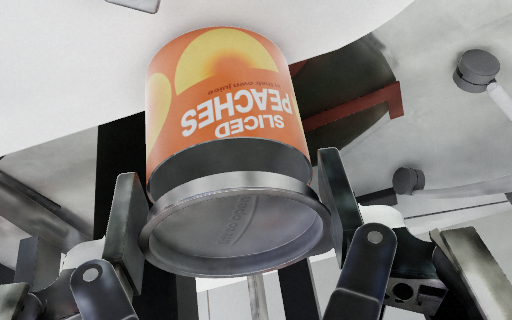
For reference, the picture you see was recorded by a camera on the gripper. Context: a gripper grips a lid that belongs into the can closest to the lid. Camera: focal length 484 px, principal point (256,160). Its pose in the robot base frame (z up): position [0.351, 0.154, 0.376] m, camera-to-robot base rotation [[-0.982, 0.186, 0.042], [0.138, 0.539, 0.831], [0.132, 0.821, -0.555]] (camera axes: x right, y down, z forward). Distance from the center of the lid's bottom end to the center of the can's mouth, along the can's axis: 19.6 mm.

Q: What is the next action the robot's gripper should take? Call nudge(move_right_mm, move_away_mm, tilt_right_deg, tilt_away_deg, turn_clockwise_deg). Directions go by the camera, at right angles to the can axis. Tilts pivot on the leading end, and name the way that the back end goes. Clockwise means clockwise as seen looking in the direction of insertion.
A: nudge(0.0, 9.0, 1, 1, 0)

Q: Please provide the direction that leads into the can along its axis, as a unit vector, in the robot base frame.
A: [0.00, 0.00, -1.00]

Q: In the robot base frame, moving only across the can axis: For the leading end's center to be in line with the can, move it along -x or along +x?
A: +x

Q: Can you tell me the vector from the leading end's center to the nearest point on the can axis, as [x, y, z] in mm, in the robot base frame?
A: [1.0, 8.9, 0.0]

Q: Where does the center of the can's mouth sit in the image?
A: (231,185)

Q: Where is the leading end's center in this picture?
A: (235,219)

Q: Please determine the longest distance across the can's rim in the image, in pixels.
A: 159 px

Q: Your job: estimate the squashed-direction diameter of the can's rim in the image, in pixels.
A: 83 px

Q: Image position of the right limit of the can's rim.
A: (309,175)

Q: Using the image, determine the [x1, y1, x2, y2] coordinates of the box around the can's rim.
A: [149, 136, 307, 222]

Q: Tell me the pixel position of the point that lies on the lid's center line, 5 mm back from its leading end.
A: (236,232)

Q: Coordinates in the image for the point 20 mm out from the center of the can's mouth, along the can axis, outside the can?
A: (236,232)

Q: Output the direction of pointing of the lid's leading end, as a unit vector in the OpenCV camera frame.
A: [-0.12, -0.81, 0.57]

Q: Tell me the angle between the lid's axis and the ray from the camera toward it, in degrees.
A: 62°

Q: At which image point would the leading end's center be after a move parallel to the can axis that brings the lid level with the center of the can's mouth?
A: (229,172)
